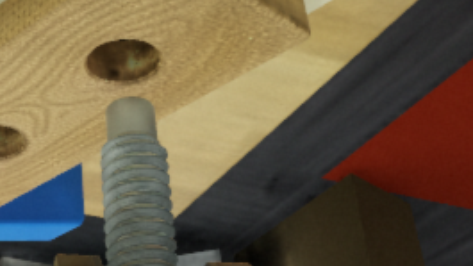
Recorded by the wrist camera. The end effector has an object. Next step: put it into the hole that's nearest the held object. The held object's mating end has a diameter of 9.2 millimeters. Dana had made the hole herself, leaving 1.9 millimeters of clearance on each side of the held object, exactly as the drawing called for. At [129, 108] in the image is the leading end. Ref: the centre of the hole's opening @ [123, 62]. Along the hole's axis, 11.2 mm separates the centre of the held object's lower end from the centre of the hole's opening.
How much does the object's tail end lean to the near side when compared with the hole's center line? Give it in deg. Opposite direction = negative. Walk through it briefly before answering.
If it were straight, the object would be seen about 57° from end-on
It's seen about 57° from end-on
Its tail end leans 57 - 57 = 0°
Answer: 0
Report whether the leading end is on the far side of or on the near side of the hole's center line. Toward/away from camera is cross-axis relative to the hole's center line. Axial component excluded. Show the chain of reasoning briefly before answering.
Leading end at [129, 108], hole at [123, 62]
Gap along the axis ≈ 11.2 mm
Pushed straight in, it lands at [125, 56]
Its miss has a component of 6.0 px to the near side
Scale that way ≈ 3.25 px/mm
Offset = 6.0 / 3.25 = 1.8 mm
Answer: near side
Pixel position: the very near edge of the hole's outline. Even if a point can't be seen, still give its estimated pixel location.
[121, 40]
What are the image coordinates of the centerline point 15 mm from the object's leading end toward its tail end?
[135, 183]
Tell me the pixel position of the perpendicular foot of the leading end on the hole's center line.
[127, 114]
